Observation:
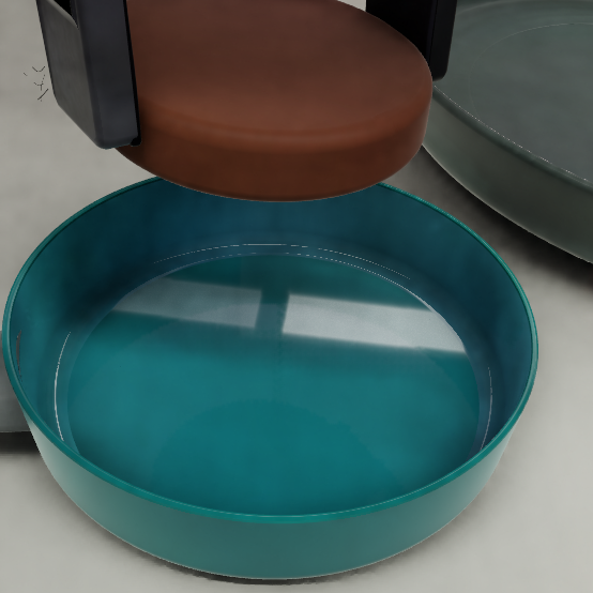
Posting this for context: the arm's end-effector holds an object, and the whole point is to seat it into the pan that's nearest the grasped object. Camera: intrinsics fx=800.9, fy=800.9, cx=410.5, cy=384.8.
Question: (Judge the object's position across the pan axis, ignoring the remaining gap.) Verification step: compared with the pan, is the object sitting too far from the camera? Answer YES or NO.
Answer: YES
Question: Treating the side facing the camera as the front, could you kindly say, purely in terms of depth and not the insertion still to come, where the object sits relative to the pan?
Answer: Behind it
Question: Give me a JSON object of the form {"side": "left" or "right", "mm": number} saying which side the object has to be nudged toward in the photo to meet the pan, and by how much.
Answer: {"side": "right", "mm": 5.4}
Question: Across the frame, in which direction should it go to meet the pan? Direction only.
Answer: right
